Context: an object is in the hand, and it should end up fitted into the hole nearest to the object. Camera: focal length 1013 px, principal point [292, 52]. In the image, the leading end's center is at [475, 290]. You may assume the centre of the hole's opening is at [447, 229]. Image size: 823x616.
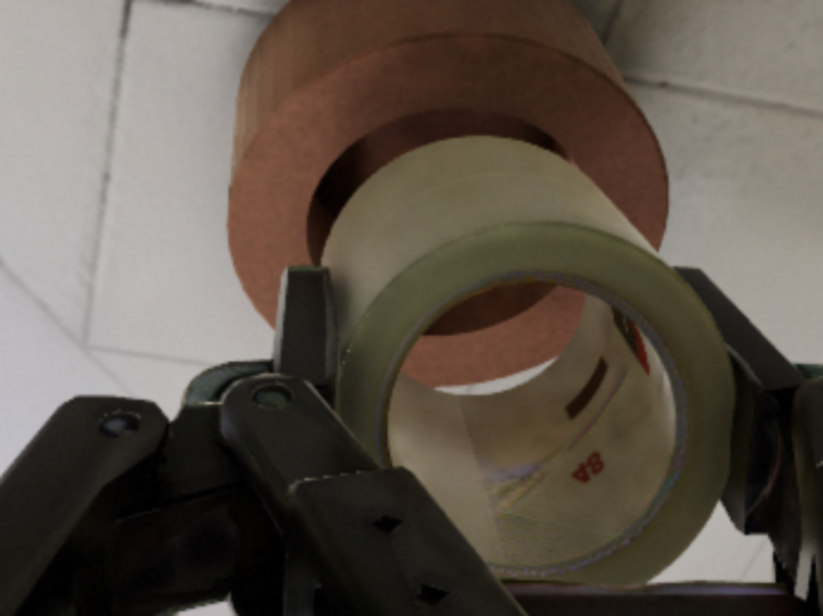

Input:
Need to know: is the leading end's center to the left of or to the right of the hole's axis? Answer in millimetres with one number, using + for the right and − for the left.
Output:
3
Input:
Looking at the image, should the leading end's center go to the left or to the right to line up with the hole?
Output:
Left
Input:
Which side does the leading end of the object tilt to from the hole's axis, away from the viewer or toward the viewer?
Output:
Away
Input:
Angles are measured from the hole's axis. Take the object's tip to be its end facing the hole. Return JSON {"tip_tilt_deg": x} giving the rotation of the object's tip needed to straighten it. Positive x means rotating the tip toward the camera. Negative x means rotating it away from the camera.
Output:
{"tip_tilt_deg": 19}
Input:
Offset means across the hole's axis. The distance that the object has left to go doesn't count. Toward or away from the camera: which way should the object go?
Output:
Away from the camera
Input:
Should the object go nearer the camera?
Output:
No
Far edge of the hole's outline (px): [472, 333]
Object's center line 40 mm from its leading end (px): [519, 397]
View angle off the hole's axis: 39°
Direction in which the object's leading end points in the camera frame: [0.02, -0.14, 0.99]
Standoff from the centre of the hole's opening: 24 mm
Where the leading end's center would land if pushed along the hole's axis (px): [455, 208]
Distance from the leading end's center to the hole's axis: 5 mm
